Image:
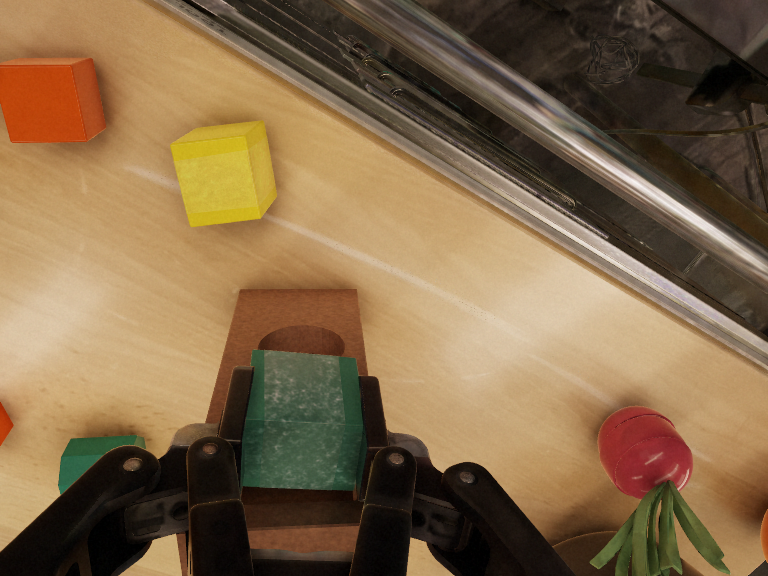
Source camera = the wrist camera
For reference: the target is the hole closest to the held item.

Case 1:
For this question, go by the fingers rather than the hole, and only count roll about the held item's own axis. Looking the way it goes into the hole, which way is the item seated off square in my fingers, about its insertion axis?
Counterclockwise
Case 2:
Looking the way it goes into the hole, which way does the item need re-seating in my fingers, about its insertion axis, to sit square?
Clockwise
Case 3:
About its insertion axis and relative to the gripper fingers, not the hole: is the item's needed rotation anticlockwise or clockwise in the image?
clockwise
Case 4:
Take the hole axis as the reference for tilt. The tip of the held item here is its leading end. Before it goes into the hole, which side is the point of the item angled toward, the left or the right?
It's angled toward the left.
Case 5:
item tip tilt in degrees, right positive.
-7.6
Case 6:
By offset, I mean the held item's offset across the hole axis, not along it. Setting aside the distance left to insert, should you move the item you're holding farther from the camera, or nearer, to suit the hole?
Farther
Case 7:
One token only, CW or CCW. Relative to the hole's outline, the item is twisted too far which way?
CCW
